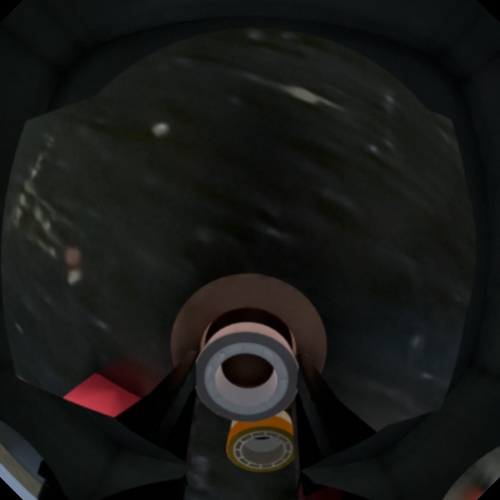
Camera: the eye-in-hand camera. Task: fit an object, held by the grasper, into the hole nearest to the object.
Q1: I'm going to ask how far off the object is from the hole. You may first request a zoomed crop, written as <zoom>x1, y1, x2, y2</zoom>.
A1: <zoom>150, 260, 350, 460</zoom>
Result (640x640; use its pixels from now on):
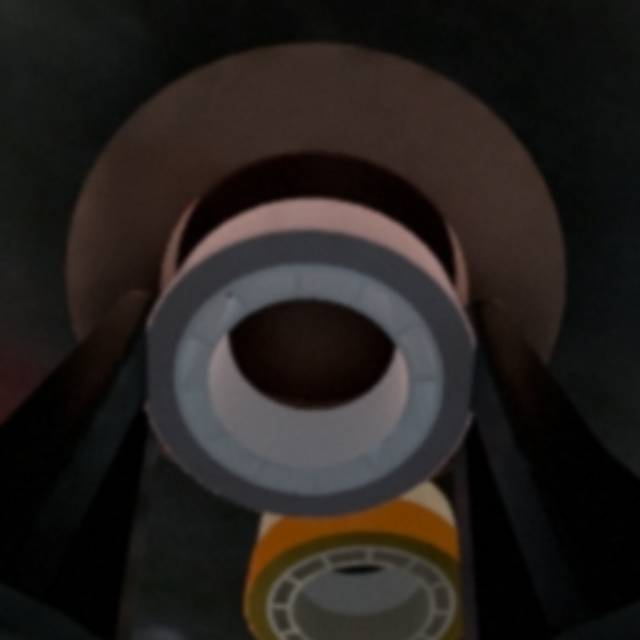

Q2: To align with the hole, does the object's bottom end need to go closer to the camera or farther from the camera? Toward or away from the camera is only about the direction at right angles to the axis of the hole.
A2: closer
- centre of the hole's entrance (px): (313, 299)
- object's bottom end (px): (312, 338)
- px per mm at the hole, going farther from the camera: 6.2
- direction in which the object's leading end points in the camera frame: [0.02, 0.11, 0.99]
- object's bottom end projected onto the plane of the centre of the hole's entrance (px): (312, 336)
